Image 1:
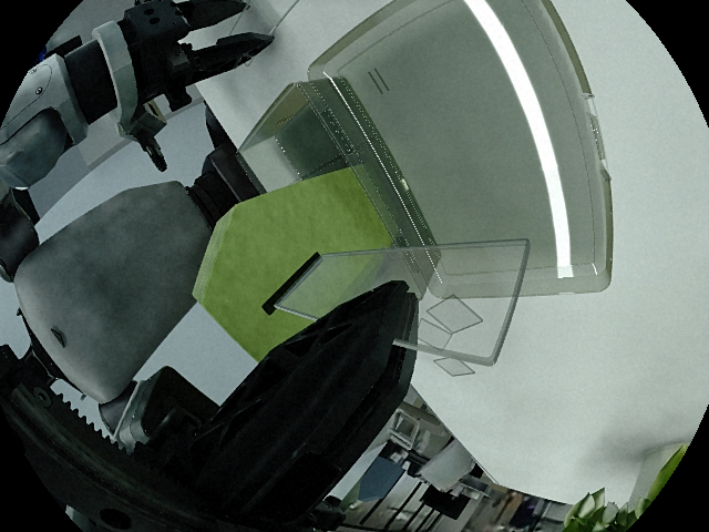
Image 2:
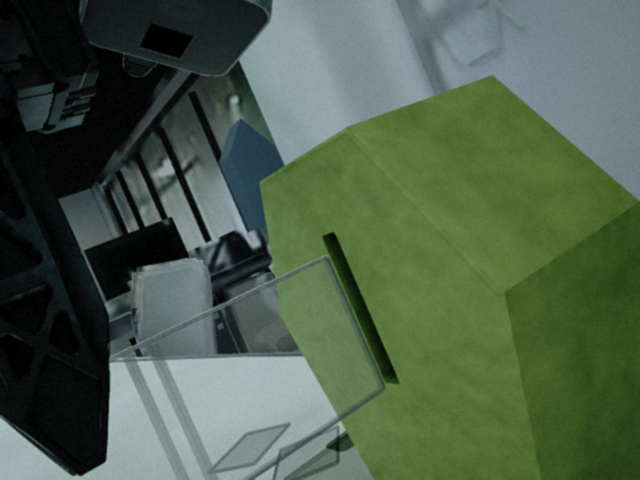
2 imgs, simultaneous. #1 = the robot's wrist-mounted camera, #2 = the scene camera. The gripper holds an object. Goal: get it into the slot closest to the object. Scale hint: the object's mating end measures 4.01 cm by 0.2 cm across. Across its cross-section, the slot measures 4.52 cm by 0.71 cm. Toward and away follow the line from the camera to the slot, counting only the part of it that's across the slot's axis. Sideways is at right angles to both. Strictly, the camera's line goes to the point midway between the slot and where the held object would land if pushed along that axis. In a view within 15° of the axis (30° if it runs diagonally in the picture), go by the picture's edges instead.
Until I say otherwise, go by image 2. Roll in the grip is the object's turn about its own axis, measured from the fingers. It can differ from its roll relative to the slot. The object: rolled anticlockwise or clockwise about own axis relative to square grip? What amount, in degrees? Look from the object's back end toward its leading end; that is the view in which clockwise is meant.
1° anticlockwise

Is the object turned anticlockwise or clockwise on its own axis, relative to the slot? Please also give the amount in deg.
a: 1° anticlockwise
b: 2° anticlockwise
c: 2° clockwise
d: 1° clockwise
b

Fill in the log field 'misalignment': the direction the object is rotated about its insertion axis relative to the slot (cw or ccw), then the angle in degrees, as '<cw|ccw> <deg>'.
ccw 2

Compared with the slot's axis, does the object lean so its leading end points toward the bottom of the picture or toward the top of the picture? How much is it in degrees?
1° down

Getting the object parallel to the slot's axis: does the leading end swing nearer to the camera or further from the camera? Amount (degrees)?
1° nearer

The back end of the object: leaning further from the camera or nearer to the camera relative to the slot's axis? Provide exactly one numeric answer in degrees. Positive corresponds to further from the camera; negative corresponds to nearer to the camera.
-1
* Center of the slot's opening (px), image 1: [293, 282]
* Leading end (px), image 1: [299, 279]
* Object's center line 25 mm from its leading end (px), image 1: [324, 281]
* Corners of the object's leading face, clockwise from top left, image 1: [321, 253], [323, 256], [276, 307], [273, 305]
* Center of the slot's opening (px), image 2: [360, 309]
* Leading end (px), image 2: [355, 322]
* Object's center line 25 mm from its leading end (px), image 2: [281, 364]
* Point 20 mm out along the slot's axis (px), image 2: [302, 342]
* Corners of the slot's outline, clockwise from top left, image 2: [321, 236], [334, 231], [400, 384], [385, 382]
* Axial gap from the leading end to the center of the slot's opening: 0.30 cm
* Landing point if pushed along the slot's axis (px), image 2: [363, 317]
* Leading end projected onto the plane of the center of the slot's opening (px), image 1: [297, 279]

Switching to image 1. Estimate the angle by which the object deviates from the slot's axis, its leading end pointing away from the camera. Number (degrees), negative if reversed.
1

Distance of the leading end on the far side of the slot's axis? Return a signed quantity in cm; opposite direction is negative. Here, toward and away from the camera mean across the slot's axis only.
0.18

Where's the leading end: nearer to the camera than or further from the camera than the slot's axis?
Further
